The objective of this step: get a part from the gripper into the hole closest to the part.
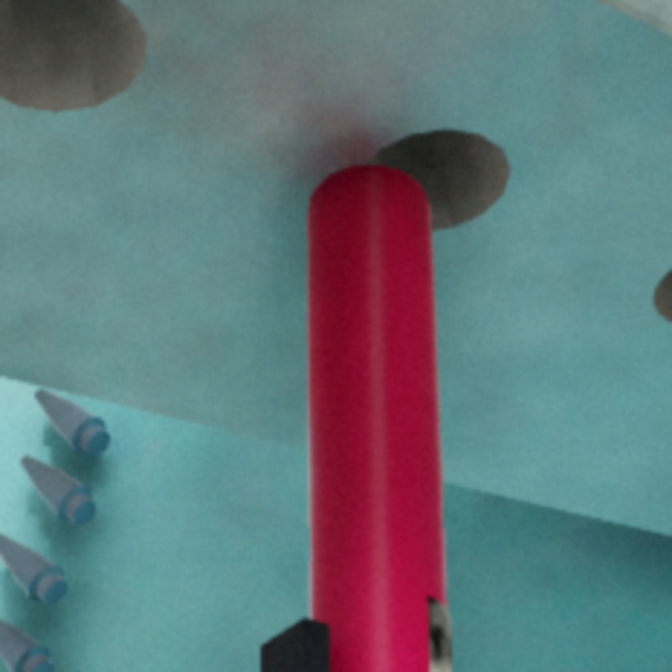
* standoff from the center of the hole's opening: 2.3 mm
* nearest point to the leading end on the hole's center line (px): (436, 206)

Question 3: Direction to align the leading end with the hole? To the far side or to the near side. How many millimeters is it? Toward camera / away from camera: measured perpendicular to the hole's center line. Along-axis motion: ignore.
far side, 2.2 mm
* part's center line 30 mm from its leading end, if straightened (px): (420, 531)
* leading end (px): (368, 201)
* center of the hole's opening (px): (432, 183)
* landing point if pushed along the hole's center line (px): (364, 178)

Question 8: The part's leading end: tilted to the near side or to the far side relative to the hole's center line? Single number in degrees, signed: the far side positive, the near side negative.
1

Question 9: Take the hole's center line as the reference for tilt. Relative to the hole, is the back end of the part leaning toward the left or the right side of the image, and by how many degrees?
Toward the left side, 6 degrees
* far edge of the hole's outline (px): (439, 231)

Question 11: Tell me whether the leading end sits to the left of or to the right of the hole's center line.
left

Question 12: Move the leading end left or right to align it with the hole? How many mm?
right, 5.4 mm
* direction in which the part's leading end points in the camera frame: [-0.02, -0.92, 0.40]
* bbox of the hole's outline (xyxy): [355, 129, 509, 232]
